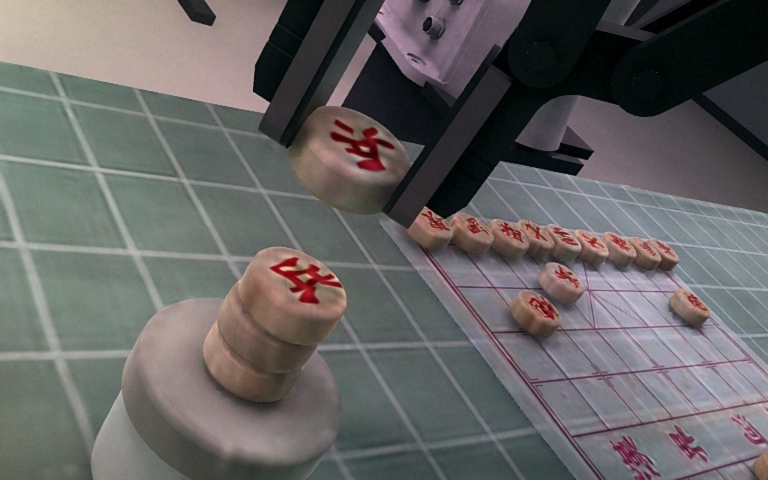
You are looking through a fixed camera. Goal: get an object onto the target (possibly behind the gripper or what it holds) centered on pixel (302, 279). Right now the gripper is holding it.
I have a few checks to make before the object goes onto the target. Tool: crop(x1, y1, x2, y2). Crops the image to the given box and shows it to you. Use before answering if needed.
crop(140, 110, 410, 380)
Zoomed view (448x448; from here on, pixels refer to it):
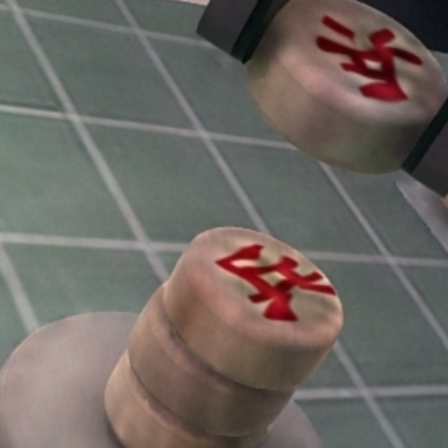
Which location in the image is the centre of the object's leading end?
[331, 110]
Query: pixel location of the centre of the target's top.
[269, 281]
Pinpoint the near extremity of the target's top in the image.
[245, 323]
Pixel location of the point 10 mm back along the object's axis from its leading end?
[365, 52]
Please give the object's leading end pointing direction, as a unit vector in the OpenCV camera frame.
[-0.46, 0.68, 0.57]
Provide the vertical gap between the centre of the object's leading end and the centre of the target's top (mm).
30.0 mm
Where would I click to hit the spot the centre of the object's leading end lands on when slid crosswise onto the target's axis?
[371, 117]
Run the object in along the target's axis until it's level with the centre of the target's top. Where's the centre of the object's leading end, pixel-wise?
[230, 278]
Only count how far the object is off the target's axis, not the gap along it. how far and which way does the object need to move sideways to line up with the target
4.9 mm right
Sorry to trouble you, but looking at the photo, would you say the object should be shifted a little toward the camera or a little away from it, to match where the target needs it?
away
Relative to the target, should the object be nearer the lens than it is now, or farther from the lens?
Farther
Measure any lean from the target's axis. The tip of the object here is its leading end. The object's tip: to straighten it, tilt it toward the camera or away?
Toward, by 8°.
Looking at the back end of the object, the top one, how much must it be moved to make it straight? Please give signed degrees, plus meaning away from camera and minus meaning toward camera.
+8°
